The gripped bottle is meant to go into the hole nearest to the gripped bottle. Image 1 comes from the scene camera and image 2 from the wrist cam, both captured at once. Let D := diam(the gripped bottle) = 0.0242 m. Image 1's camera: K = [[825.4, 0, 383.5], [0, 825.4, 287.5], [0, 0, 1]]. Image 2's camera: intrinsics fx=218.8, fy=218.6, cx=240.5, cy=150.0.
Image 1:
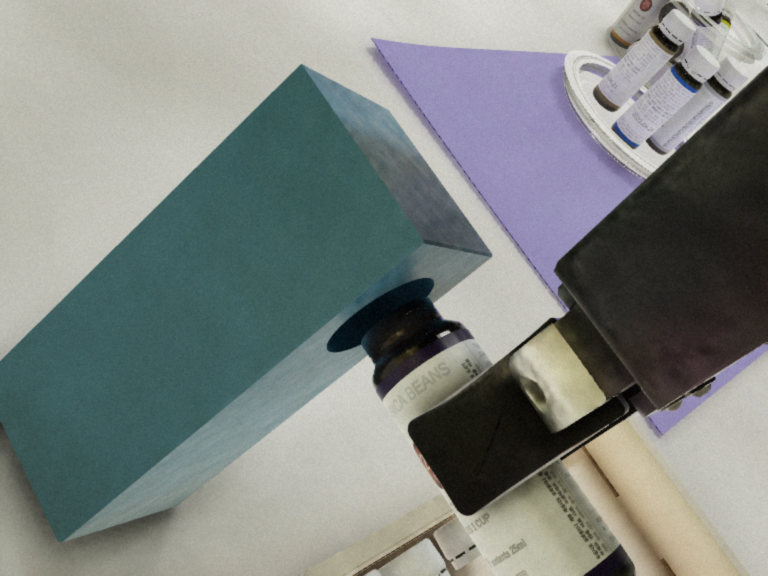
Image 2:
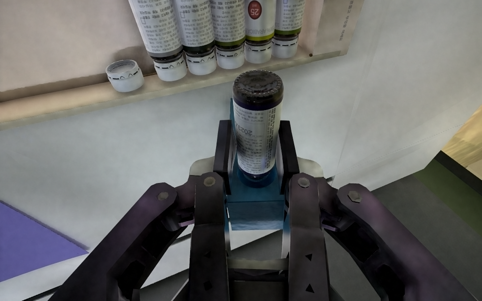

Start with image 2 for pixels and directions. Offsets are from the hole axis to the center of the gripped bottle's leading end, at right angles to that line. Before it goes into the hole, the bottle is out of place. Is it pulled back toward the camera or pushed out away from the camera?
Pulled back
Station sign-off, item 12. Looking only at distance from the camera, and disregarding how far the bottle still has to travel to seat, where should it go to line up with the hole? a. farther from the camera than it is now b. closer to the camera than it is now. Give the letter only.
a
